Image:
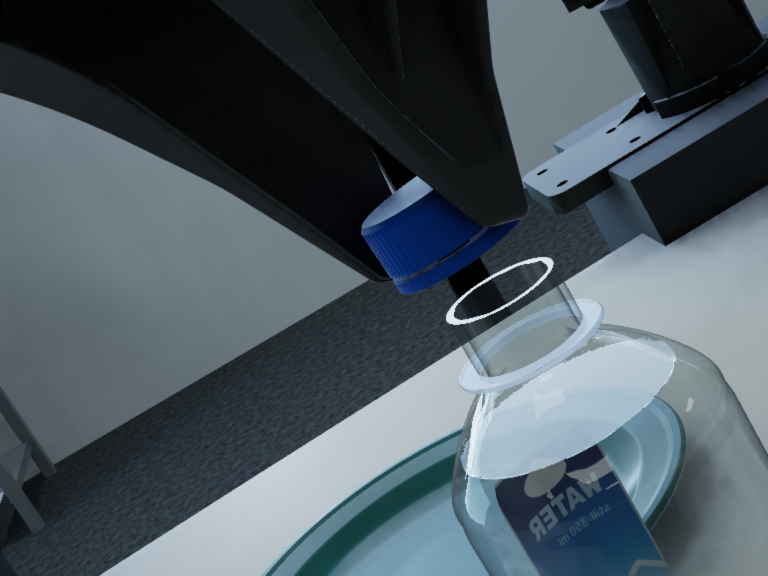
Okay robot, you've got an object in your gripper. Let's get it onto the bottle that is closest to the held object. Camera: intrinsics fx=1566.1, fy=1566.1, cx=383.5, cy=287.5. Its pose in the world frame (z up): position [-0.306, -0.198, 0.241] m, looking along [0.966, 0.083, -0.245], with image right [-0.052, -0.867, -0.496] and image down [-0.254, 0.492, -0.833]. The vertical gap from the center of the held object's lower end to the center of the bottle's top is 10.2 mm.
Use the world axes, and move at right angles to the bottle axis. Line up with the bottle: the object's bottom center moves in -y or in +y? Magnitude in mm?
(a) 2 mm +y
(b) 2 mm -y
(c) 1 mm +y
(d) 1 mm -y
b
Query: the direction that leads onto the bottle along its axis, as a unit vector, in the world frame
[0.00, 0.00, -1.00]
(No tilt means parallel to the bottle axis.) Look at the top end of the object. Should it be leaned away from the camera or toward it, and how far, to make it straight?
Toward the camera, 3 degrees
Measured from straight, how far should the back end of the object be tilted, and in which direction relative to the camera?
3°, toward the camera
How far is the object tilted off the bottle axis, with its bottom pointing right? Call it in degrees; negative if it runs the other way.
5
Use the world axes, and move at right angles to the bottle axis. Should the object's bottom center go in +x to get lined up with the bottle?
no
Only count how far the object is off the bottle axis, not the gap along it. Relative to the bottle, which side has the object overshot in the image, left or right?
Left
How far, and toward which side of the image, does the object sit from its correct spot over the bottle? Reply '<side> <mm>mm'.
left 2mm
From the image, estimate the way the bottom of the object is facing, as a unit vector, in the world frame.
[-0.05, -0.09, -0.99]
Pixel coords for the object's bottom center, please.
(464, 248)
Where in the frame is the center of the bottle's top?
(499, 290)
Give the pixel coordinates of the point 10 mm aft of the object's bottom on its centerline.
(435, 207)
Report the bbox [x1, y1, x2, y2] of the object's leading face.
[400, 203, 528, 294]
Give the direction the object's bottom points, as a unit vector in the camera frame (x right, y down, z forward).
[0.57, 0.80, 0.19]
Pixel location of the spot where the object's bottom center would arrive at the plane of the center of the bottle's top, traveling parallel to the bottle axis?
(489, 292)
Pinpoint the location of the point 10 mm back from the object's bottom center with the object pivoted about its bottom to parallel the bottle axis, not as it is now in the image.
(439, 205)
